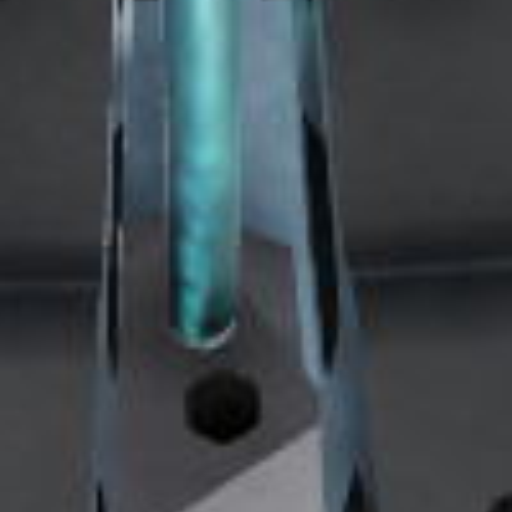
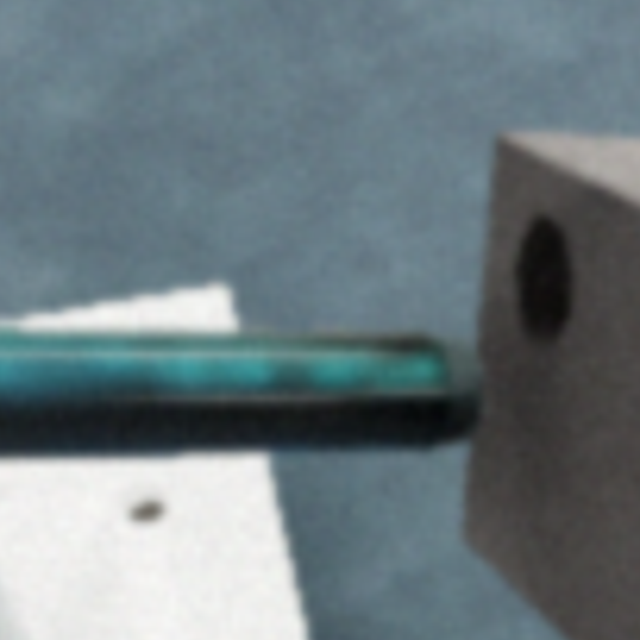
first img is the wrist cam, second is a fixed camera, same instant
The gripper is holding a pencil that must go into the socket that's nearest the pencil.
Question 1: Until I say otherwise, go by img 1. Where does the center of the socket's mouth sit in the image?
[222, 406]

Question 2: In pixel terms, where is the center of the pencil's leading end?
[202, 324]

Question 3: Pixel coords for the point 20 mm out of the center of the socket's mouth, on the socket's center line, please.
[223, 292]

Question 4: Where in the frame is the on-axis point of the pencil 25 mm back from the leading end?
[201, 181]

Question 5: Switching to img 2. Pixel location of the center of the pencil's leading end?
[471, 390]

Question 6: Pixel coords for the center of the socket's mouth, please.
[543, 283]

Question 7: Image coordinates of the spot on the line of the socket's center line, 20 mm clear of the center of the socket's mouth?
[213, 281]

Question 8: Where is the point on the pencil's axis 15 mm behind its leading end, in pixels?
[232, 392]

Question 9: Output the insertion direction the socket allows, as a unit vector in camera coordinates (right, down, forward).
[0.88, -0.09, 0.47]

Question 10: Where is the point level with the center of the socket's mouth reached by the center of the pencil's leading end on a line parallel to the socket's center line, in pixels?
[517, 389]

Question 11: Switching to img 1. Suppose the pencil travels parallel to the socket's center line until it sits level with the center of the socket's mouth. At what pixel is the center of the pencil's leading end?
[202, 341]

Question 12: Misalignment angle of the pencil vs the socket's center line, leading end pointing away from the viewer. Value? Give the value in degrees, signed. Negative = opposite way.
1

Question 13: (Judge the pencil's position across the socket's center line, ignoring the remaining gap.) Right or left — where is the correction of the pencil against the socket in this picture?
Right

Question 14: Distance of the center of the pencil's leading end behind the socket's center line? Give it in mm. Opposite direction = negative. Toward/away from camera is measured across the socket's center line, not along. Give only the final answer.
7

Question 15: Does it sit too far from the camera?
Yes.

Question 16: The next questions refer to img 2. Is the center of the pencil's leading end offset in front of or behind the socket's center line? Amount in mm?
4 mm behind

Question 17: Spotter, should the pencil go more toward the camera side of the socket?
Yes
